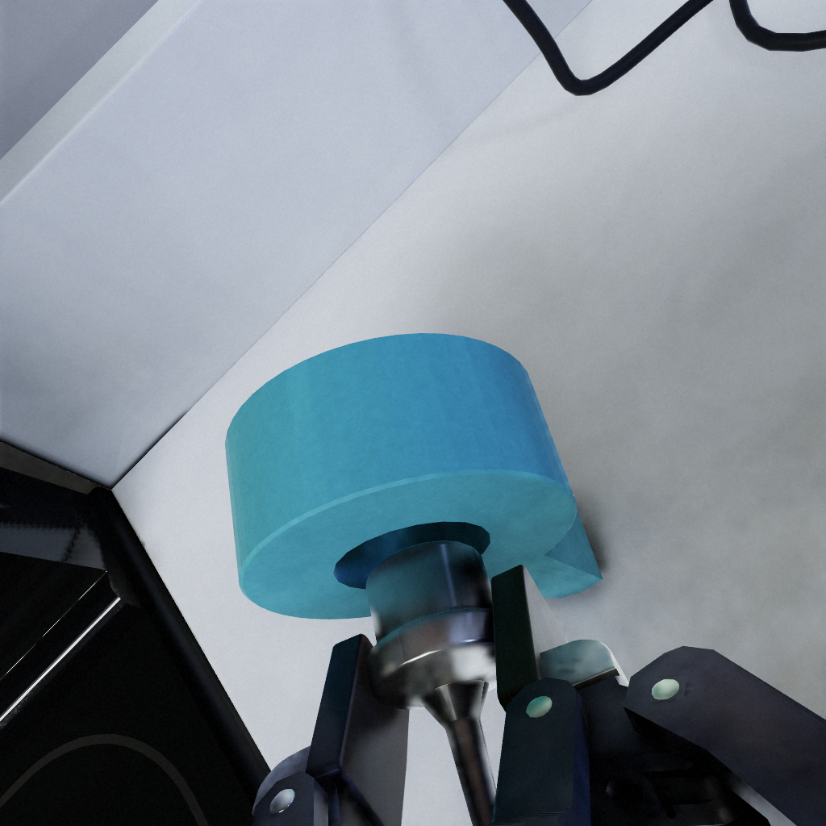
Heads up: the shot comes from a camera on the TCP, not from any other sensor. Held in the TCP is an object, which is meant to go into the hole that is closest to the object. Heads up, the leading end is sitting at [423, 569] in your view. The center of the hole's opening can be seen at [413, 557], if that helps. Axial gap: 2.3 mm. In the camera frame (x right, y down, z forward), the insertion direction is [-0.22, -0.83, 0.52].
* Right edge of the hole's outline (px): [491, 538]
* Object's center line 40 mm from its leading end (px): [472, 762]
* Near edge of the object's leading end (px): [416, 541]
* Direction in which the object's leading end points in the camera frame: [-0.22, -0.75, 0.62]
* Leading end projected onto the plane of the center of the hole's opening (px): [421, 560]
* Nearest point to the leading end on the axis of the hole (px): [415, 567]
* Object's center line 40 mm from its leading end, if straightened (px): [470, 767]
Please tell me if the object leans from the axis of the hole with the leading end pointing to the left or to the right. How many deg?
Left, 0.7 degrees
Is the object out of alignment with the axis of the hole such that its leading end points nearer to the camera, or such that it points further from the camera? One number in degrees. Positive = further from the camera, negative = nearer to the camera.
7.0
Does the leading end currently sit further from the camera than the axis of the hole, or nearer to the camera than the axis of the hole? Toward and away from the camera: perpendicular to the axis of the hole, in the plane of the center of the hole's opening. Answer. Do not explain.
Further
